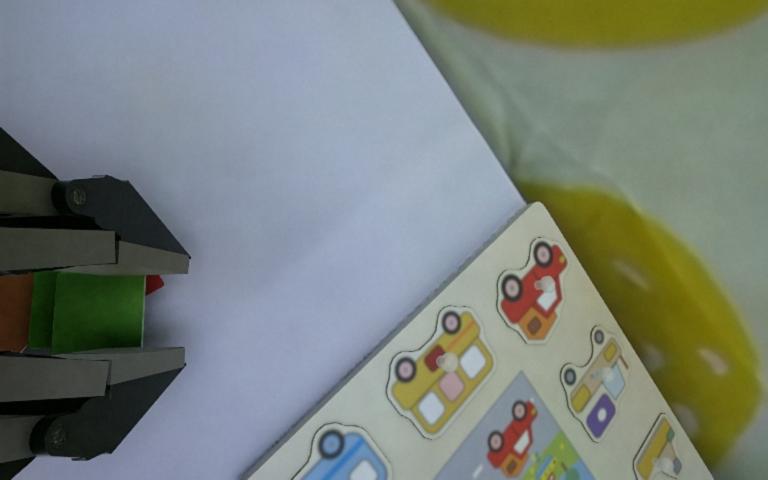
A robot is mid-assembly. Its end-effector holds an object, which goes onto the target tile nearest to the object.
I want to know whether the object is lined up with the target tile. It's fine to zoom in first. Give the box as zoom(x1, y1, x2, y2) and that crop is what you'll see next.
zoom(0, 230, 240, 470)
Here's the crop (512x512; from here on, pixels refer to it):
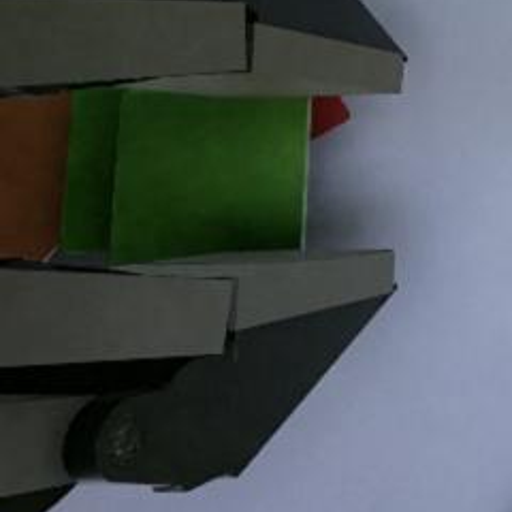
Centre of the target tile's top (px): [164, 167]
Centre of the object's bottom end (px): [217, 174]
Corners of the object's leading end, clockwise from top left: [128, 91], [312, 91], [304, 256], [116, 263]
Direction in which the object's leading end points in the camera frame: [-0.25, 0.14, 0.96]
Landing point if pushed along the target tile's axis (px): [219, 176]
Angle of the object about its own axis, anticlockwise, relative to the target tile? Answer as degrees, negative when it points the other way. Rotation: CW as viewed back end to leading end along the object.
0
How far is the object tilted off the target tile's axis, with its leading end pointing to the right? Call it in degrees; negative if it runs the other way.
14
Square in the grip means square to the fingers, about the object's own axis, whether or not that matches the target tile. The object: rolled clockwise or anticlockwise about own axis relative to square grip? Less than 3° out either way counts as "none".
none
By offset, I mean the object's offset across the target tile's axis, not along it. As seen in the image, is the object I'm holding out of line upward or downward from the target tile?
downward
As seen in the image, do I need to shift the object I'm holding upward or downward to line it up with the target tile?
upward
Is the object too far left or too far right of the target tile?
right
